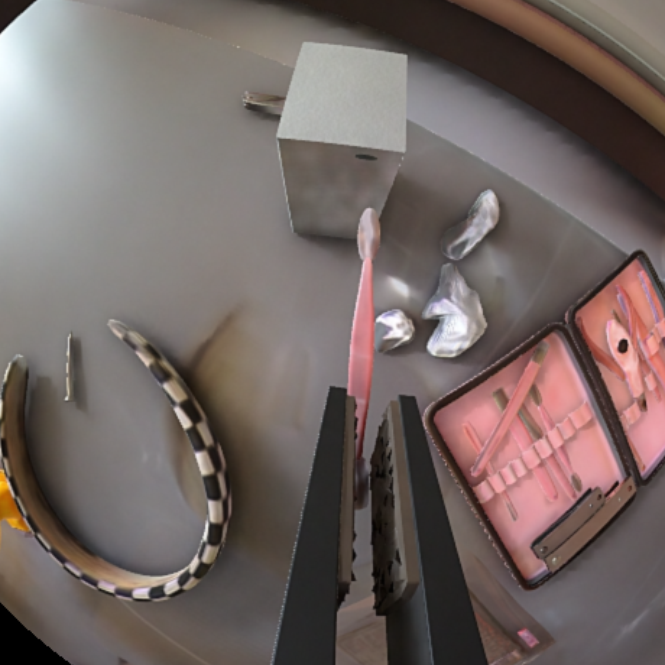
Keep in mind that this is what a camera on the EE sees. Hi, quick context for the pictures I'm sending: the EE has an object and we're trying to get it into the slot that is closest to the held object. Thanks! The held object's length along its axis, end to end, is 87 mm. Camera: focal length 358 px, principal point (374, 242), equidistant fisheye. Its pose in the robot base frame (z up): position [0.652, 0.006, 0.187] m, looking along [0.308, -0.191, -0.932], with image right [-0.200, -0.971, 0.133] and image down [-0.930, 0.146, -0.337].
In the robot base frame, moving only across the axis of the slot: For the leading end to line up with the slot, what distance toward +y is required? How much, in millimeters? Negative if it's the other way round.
2.1
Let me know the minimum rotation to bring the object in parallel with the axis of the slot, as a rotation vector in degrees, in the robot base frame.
[0, 0, -1]
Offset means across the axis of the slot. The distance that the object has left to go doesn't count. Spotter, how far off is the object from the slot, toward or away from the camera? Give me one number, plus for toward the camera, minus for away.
+6.6 mm
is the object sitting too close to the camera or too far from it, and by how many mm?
too close to the camera, 6.6 mm
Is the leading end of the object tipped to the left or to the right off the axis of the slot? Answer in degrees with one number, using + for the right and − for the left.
-1.0
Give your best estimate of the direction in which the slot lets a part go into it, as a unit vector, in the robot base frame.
[0.96, -0.26, 0.00]
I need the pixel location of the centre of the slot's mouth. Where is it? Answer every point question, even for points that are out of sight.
(366, 157)
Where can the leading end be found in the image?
(370, 209)
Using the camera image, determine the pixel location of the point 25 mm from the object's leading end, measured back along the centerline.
(365, 289)
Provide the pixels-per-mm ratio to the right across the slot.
2.9
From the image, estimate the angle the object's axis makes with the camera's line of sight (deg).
64.0
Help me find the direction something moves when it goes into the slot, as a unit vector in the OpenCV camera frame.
[0.06, -0.94, 0.35]
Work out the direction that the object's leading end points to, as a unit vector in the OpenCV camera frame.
[0.04, -0.93, 0.35]
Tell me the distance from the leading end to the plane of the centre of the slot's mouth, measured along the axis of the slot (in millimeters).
23.2
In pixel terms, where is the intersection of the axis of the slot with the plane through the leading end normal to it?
(360, 217)
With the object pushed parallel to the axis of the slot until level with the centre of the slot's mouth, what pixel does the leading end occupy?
(375, 147)
